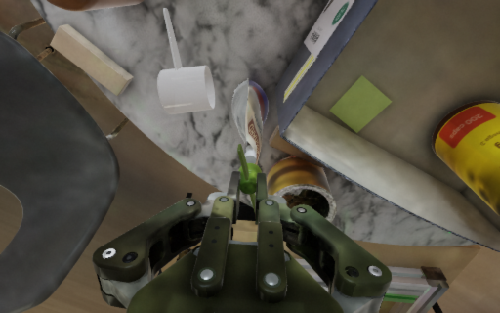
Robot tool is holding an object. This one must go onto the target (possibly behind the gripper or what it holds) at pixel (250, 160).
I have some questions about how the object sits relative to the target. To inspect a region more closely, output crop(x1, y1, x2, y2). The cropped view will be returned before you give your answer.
crop(200, 130, 300, 230)
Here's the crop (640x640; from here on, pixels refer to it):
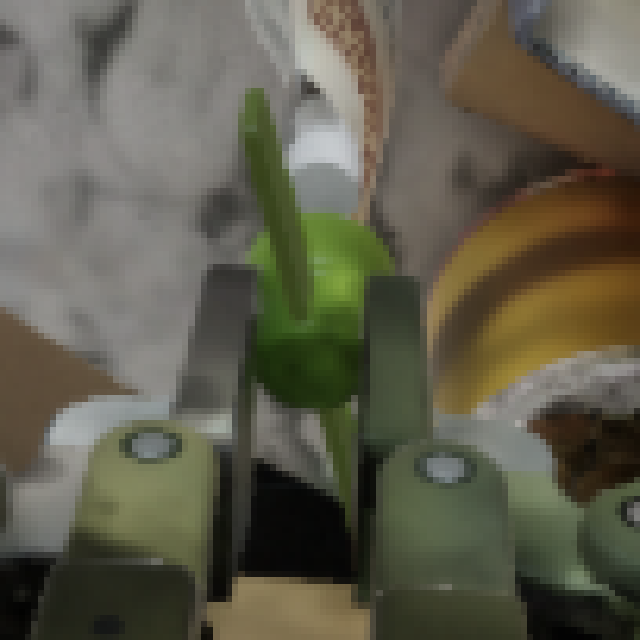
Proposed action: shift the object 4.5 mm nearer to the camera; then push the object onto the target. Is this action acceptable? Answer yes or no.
Yes. It's already straight, so go ahead.
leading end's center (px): (320, 260)
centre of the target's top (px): (321, 195)
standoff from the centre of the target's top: 7.5 mm
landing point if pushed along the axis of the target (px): (323, 225)
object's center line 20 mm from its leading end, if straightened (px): (313, 366)
